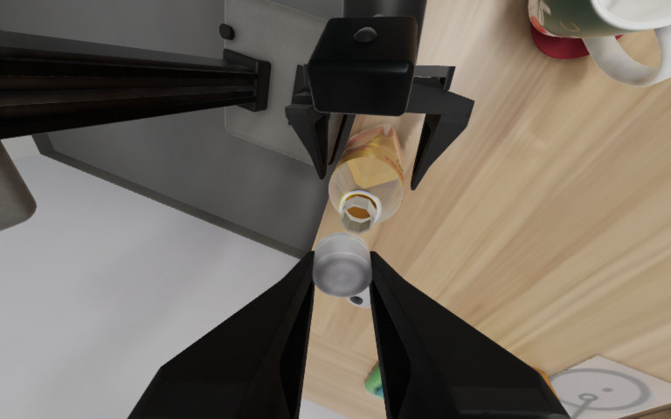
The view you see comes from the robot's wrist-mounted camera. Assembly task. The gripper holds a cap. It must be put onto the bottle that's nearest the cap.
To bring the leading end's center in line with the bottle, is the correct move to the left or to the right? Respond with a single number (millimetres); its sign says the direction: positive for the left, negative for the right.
-2.3

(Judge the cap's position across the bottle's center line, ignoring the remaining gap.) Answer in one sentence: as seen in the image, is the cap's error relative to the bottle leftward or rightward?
Its error is leftward.

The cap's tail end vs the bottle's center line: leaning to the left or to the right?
right

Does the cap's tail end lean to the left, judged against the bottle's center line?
no

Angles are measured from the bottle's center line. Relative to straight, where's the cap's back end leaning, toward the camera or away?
It's leaning toward the camera.

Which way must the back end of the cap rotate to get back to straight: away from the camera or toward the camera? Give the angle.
Away from the camera, 6°

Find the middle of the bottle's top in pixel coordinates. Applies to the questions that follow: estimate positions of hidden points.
(356, 219)

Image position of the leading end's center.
(341, 255)

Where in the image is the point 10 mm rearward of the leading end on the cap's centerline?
(342, 268)

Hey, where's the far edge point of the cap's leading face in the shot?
(336, 276)

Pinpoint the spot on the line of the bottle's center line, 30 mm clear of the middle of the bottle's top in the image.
(348, 248)

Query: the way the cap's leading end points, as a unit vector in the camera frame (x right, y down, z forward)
[0.02, -0.46, 0.89]

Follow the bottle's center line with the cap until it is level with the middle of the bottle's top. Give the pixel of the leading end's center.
(353, 219)

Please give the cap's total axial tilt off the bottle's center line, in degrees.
13
